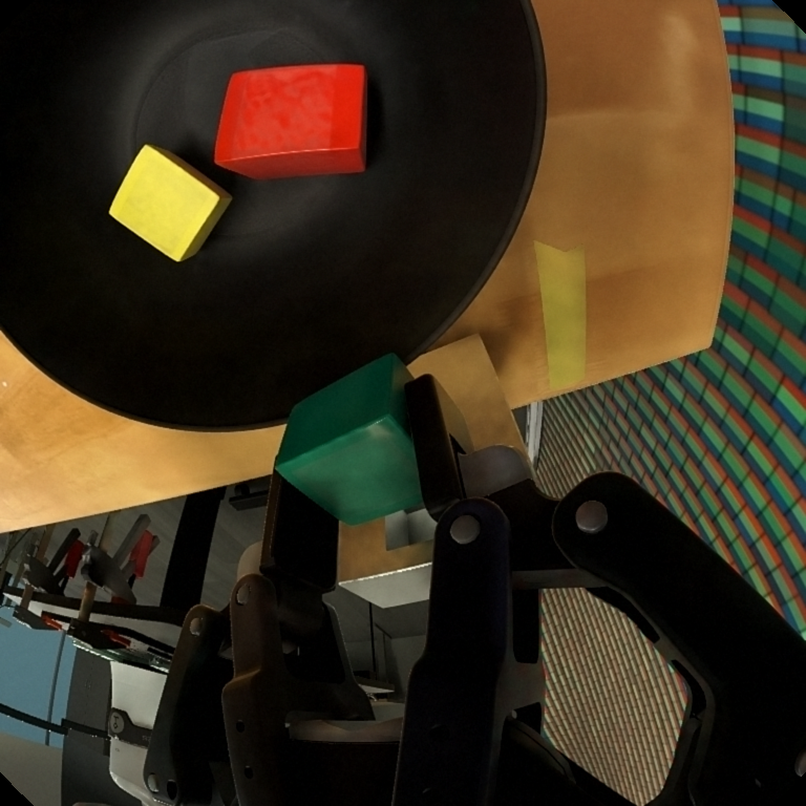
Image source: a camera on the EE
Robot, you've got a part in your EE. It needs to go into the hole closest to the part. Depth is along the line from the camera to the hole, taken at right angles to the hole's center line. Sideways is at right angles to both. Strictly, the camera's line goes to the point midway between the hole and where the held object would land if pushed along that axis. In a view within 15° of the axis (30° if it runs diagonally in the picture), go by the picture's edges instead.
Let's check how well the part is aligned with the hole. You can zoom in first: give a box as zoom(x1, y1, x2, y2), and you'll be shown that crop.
zoom(290, 370, 550, 630)
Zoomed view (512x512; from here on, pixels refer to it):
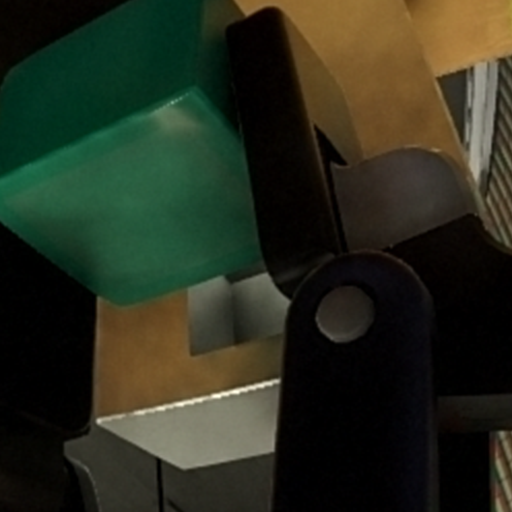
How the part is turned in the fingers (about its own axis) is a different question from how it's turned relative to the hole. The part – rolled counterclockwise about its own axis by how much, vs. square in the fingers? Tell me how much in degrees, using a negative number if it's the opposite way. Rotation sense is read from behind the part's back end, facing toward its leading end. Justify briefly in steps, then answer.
Across its leading end, its midline runs from (126,254) to (329,173)
Square in the fingers, that would run from (126,256) to (328,171)
So it's rolled about 1° clockwise
Answer: -1
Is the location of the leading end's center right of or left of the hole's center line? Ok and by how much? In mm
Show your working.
Leading end at (222,217), hole at (285,263)
Gap along the axis ≈ 17.1 mm
Pushed straight in, it lands at (264,268)
Its miss has a component of 20.4 px left
Scale that way ≈ 5.99 px/mm
Offset = 20.4 / 5.99 = 3.4 mm
Answer: Left, 3.4 mm
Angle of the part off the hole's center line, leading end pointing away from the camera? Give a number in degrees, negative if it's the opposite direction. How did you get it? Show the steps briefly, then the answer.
If it were straight, the part would be seen about 41° from end-on
It's seen about 47° from end-on
Its back end leans 47 - 41 = 6° away from the camera, so its leading end points toward the camera
Answer: -6
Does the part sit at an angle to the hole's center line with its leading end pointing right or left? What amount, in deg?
Right, 4 degrees
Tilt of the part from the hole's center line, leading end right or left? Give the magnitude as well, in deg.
Right, 4 degrees
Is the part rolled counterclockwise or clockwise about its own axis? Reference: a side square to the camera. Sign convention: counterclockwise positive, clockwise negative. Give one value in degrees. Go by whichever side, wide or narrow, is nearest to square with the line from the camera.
-30
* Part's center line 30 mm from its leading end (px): (104,89)
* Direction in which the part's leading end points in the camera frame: [0.50, 0.66, 0.56]
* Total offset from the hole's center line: 3.9 mm
